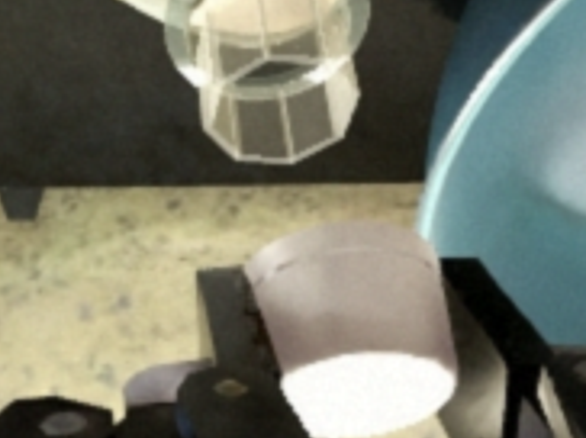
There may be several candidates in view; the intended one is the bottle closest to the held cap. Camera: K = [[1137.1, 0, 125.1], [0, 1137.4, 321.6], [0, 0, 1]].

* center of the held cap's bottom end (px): (336, 277)
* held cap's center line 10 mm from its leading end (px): (345, 336)
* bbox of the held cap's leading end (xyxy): [237, 219, 437, 328]
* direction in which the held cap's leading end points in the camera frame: [-0.04, -0.86, 0.51]
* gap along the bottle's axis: 24.2 mm
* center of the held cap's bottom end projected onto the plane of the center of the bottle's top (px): (315, 155)
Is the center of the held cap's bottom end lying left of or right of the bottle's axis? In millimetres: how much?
4.3 mm right
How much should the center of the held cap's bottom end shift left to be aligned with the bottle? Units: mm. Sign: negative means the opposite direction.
4.3
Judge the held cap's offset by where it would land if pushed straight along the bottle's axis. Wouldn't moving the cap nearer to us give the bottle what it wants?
Yes
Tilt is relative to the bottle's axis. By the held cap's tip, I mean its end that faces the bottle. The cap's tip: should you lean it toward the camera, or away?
away
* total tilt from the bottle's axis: 4 degrees
